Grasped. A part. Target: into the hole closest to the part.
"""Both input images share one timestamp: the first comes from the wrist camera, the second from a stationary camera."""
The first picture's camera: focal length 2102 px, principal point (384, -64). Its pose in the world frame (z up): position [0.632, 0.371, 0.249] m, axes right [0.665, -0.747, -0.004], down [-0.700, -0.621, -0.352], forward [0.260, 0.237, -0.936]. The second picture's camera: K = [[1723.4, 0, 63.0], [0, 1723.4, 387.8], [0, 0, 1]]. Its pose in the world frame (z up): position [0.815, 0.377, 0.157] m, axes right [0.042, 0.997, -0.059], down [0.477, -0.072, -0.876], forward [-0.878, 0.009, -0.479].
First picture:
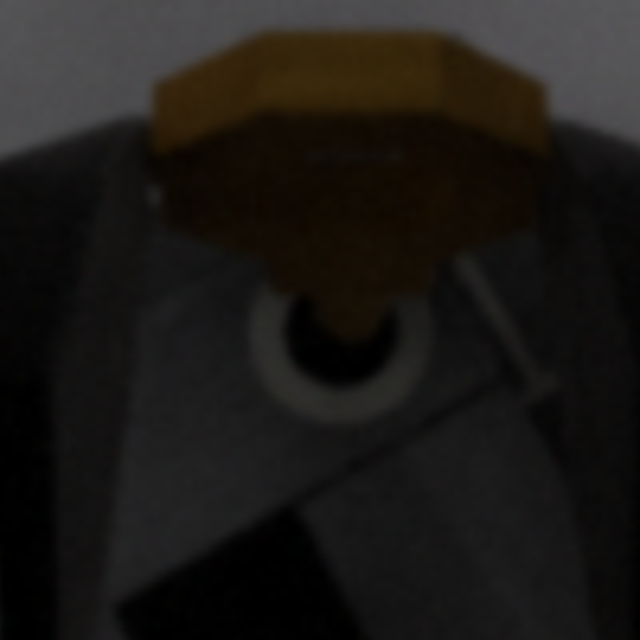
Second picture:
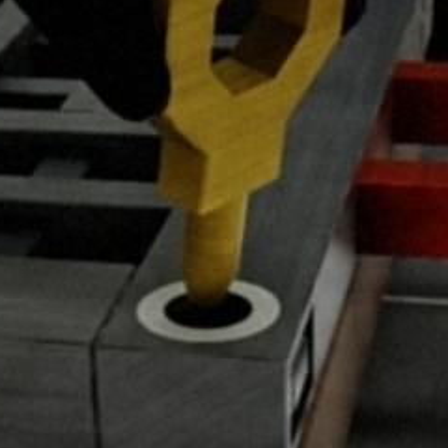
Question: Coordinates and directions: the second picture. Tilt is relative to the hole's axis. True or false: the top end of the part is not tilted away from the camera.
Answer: True
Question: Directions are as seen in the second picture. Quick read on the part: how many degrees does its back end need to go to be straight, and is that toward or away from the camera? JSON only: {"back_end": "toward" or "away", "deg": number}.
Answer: {"back_end": "away", "deg": 7.2}
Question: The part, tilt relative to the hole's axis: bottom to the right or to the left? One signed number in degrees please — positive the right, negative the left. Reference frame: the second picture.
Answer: -6.4
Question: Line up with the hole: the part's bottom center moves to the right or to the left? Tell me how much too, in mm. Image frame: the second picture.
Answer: 0.2 mm right
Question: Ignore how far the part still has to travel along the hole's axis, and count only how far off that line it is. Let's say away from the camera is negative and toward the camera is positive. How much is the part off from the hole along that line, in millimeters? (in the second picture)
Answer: +0.9 mm
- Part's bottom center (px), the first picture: (350, 322)
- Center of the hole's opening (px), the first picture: (341, 330)
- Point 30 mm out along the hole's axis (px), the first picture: (330, 253)
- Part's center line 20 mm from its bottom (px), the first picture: (350, 227)
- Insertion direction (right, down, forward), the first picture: [0.00, 0.35, 0.94]
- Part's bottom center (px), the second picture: (205, 299)
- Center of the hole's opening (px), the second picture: (208, 309)
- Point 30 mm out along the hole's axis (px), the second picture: (202, 31)
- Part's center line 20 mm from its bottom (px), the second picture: (224, 128)
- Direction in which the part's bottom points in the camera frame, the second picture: [-0.05, 0.81, 0.59]
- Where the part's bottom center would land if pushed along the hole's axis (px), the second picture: (205, 313)
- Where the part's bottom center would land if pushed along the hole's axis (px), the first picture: (351, 325)
